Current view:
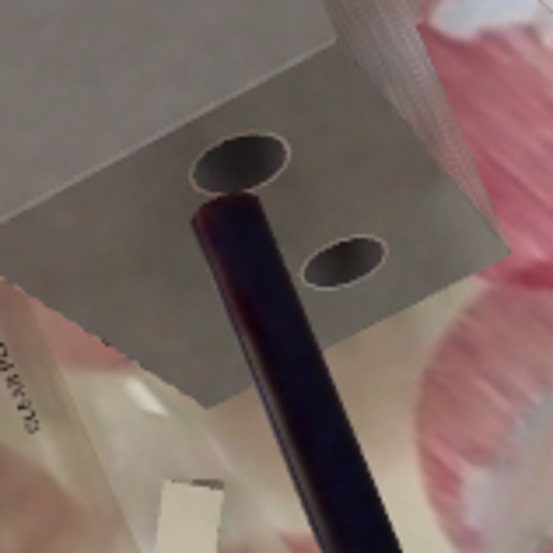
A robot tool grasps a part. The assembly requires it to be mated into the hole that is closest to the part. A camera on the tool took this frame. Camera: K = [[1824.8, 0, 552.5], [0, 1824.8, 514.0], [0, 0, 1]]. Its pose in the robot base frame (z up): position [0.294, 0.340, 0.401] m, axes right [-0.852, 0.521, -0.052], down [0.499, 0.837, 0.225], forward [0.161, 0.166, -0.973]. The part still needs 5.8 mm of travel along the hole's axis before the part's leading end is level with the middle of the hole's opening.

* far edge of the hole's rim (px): (249, 189)
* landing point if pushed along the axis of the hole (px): (208, 166)
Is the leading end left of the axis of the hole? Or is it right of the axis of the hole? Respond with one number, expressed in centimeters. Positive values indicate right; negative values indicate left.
-0.34
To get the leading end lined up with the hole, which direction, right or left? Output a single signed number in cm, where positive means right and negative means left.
0.34
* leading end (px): (223, 208)
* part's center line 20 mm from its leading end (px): (288, 368)
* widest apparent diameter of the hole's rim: 96 px
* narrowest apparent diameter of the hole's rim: 54 px
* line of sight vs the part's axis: 67°
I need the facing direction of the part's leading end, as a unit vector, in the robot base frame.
[-0.09, -0.93, -0.36]
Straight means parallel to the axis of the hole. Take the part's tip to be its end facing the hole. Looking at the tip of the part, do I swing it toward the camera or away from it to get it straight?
Away
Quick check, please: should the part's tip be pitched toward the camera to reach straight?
No
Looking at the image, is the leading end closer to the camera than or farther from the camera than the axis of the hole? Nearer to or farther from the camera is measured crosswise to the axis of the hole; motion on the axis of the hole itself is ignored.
closer
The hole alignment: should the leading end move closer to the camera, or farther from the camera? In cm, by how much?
0.18 cm farther
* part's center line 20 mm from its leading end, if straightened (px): (279, 360)
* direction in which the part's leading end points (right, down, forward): [-0.38, -0.90, 0.18]
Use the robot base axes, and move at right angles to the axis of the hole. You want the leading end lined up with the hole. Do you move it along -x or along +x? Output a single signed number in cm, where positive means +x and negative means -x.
-0.27
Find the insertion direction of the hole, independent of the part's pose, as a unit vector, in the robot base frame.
[-0.07, -0.86, -0.50]
